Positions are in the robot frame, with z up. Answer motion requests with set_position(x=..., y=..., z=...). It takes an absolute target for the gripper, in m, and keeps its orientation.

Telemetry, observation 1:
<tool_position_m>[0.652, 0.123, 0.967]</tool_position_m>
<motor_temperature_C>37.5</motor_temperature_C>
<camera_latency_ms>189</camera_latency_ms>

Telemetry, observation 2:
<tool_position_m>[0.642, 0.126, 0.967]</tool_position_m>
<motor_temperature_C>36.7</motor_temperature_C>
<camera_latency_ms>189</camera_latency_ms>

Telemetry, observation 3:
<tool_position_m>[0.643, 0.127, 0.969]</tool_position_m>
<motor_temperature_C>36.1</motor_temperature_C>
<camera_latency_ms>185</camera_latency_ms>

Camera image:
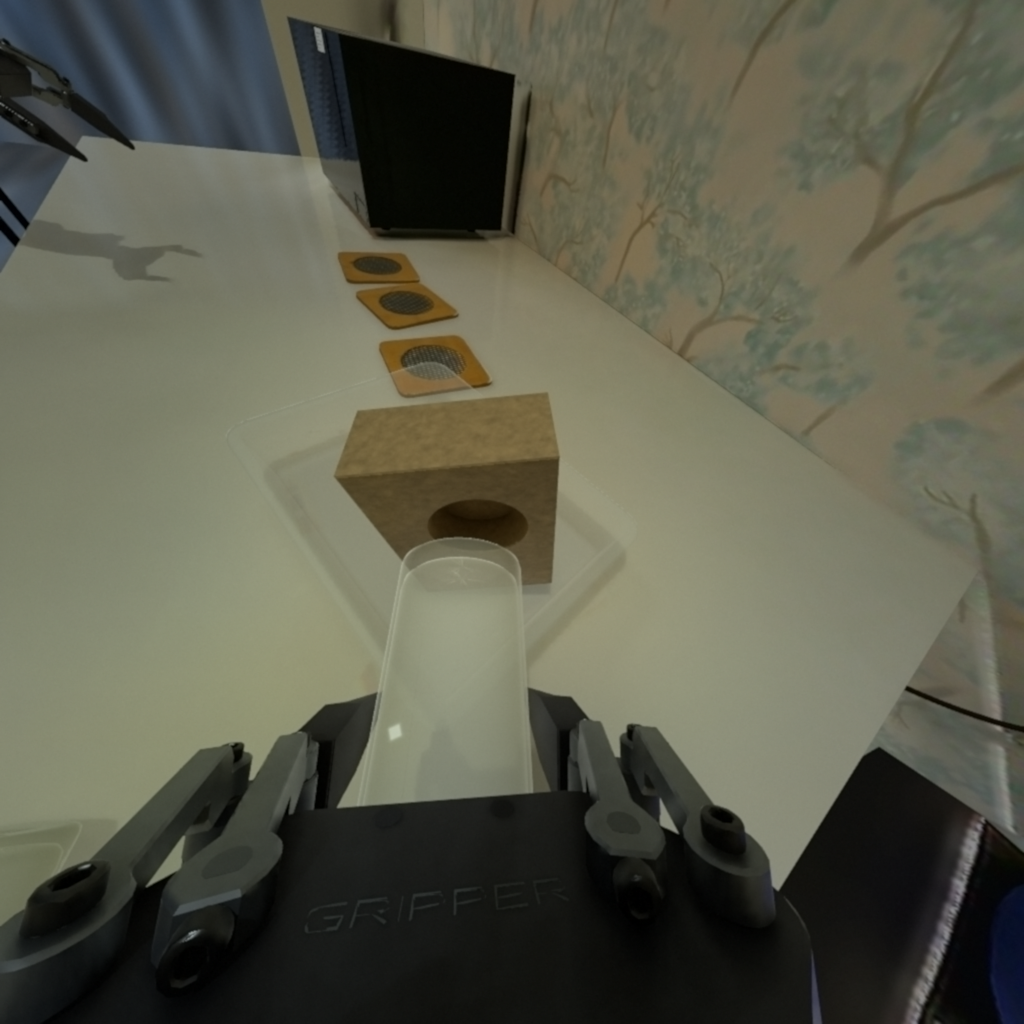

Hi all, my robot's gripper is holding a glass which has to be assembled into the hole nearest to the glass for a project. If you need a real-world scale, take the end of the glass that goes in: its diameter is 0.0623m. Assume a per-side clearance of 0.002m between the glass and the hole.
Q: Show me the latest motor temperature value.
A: 36.1 C
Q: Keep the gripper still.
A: set_position(x=0.643, y=0.127, z=0.969)
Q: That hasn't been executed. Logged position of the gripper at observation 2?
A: [0.642, 0.126, 0.967]
